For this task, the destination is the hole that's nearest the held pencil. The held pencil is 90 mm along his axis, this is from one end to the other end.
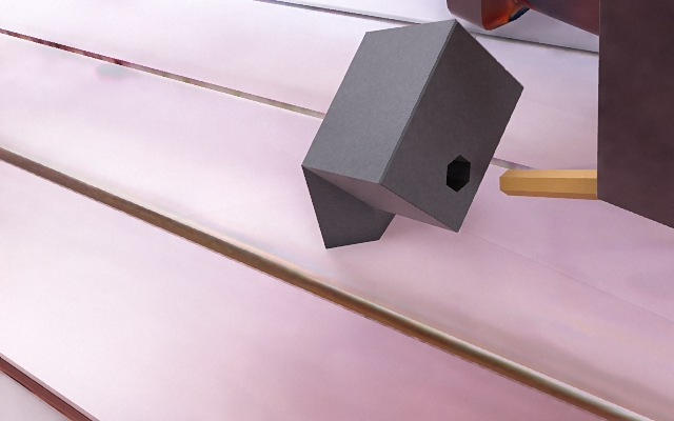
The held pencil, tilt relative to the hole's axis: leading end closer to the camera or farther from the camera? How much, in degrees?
farther, 6 deg
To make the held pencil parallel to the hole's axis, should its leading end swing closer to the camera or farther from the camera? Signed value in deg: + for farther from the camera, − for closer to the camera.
-6
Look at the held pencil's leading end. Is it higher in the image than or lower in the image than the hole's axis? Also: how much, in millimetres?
lower, 0.1 mm
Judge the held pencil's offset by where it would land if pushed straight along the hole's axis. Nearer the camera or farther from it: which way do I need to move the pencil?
Nearer the camera.
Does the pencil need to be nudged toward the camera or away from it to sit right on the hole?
Toward it
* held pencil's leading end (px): x=507, y=182
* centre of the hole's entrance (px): x=458, y=173
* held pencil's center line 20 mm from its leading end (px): x=576, y=184
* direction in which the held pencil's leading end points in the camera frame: [-0.47, -0.06, 0.88]
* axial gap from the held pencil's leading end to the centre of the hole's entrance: 11.4 mm
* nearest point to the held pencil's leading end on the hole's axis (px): x=492, y=179
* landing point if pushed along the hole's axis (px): x=473, y=176
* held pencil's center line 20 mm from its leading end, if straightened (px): x=580, y=195
